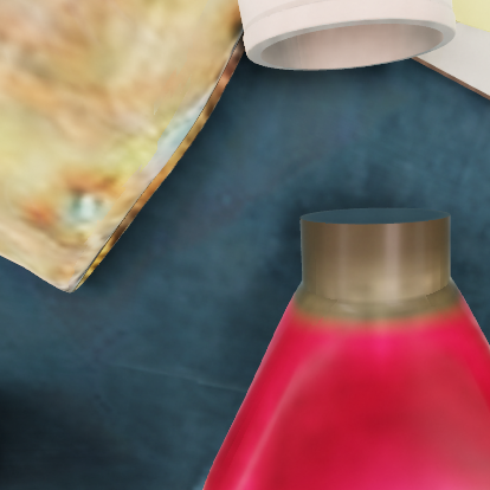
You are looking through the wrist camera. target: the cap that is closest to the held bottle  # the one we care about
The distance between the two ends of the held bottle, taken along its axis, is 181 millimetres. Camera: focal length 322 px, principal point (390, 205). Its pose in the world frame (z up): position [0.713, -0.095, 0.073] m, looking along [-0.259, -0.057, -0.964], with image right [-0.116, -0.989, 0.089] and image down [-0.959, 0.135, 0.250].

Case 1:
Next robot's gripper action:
Tilt the held bottle's back end 7° right and 10° away from the camera, pivoting on its leading end. Then guide it straight in.

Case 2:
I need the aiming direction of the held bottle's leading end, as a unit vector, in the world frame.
[0.98, -0.12, -0.17]

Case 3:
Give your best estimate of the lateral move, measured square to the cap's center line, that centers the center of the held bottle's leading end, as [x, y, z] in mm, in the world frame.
[0.0, 0.0, 0.3]

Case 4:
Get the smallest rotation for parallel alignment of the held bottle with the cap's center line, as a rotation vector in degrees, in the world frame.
[0, -10, 7]

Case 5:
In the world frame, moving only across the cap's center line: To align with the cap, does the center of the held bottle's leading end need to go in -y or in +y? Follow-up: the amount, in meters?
0.000 m
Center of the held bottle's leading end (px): (375, 214)
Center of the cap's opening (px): (354, 51)
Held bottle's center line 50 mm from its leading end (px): (379, 411)
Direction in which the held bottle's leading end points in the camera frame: [-0.01, -1.00, -0.08]
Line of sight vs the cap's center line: 79°
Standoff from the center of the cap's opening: 0.036 m
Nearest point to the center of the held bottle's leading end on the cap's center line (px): (376, 214)
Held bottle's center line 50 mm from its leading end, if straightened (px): (398, 384)
